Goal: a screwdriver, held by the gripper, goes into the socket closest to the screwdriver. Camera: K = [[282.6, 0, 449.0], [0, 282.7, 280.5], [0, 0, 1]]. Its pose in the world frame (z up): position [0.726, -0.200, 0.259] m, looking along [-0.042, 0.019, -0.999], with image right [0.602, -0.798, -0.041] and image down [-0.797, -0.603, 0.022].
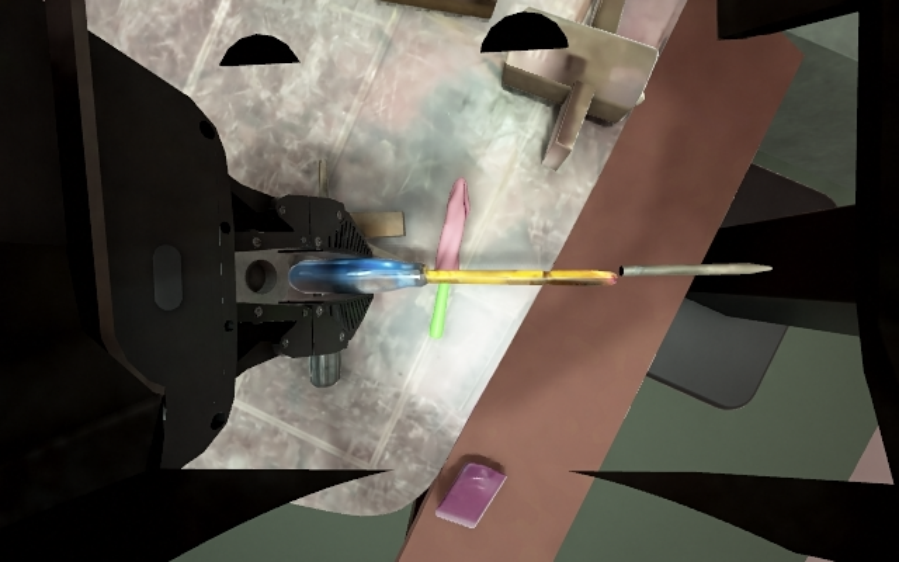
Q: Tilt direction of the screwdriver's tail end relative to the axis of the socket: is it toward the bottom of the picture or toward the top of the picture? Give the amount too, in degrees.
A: Up, 1°
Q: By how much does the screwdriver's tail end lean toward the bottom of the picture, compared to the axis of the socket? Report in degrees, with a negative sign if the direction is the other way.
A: -1
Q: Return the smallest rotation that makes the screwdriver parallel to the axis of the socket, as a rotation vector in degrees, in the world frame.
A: [-7, -6, -1]
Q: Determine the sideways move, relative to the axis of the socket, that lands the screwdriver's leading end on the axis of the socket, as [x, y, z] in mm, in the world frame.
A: [-0.4, 0.6, 2.9]
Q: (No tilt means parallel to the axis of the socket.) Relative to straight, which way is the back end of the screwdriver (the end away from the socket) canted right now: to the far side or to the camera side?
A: Far side
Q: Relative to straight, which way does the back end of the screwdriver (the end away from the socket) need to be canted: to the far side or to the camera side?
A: Camera side
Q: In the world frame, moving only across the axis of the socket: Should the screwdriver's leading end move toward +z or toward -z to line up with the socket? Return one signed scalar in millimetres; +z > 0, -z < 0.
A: 2.9
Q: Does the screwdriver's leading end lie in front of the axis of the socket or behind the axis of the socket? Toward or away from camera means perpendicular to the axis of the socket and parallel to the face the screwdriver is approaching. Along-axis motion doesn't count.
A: Behind
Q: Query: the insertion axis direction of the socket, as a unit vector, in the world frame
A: [-0.58, 0.77, -0.24]
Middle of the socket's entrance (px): [262, 276]
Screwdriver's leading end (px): [294, 277]
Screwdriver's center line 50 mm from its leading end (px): [360, 276]
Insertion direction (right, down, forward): [-0.96, -0.01, 0.28]
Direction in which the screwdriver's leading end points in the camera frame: [-0.99, 0.01, 0.13]
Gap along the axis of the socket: 26.0 mm
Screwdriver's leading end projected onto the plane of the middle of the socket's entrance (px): [265, 276]
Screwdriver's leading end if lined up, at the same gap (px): [290, 277]
